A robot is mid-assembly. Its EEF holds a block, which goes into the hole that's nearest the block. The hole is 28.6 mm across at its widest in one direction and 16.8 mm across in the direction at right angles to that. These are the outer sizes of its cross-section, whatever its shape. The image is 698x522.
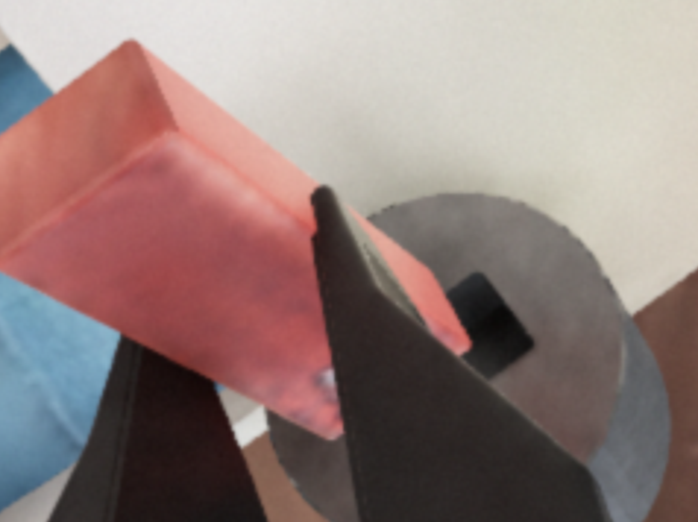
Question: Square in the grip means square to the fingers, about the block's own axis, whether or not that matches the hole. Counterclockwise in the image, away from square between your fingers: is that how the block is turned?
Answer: Yes
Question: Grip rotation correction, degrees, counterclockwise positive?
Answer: -6°
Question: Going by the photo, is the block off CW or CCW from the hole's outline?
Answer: It's off 6° CW.
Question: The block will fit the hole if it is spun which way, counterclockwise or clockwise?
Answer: counterclockwise
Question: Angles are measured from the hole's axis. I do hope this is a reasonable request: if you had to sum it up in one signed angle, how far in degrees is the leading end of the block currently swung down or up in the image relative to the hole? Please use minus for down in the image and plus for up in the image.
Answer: +5°
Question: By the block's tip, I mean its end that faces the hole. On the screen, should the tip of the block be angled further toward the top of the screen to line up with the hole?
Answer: No
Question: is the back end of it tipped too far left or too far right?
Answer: left
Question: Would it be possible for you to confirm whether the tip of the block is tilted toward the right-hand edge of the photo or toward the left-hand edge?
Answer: It is tilted toward the right-hand edge.
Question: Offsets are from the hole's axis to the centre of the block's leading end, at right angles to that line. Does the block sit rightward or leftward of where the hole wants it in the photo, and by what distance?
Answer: Leftward, 7 mm
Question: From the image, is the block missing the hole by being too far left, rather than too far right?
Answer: Yes
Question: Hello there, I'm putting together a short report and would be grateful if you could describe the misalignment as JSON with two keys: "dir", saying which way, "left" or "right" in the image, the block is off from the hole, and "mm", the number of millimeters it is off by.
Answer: {"dir": "left", "mm": 7}
